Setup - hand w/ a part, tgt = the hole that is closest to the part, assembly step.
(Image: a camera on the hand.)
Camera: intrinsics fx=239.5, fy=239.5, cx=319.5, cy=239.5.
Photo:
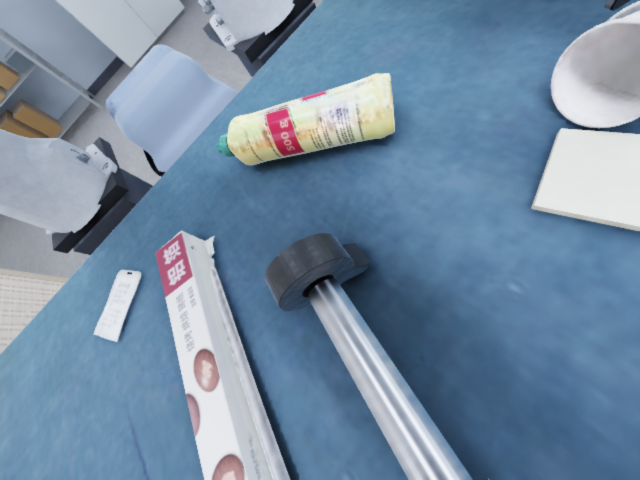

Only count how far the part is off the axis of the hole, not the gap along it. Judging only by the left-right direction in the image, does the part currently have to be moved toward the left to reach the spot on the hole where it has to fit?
Yes
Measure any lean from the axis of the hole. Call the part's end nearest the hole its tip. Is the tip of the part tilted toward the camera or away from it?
away
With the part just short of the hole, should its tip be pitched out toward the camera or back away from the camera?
Out toward the camera
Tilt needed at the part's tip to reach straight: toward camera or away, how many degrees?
Toward, 8°
